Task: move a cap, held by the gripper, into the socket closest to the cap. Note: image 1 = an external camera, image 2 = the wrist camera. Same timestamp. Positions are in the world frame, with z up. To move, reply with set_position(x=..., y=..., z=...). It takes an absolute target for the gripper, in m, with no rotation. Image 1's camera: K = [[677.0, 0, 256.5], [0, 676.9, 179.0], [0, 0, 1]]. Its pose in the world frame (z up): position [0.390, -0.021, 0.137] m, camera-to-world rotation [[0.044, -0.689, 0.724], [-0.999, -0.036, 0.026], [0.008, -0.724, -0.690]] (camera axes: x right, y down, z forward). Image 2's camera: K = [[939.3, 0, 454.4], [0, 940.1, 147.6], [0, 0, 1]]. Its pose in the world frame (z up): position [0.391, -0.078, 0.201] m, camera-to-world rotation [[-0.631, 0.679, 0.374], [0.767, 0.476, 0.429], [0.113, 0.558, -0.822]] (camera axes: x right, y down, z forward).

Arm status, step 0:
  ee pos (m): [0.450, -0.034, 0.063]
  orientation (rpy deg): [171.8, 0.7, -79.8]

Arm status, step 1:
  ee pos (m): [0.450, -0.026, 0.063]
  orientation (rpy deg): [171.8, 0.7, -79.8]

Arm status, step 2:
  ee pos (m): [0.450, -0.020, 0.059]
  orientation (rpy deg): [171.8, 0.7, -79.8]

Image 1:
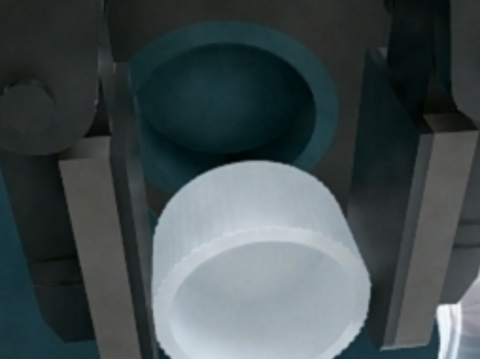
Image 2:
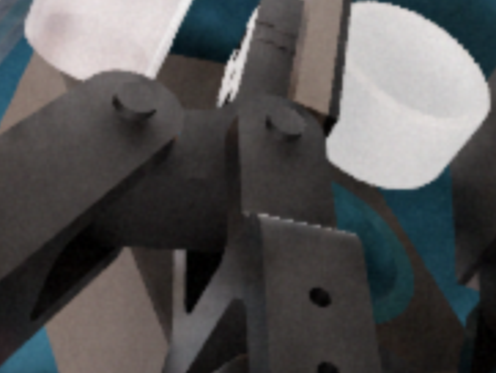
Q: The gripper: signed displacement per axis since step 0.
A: [0.000, 0.014, -0.004]

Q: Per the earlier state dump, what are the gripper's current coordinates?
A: [0.450, -0.020, 0.059]

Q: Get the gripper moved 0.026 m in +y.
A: set_position(x=0.450, y=0.006, z=0.059)

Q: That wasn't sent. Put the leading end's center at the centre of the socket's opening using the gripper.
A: set_position(x=0.473, y=-0.014, z=0.064)

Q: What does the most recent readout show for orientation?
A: [171.8, 0.7, -79.8]
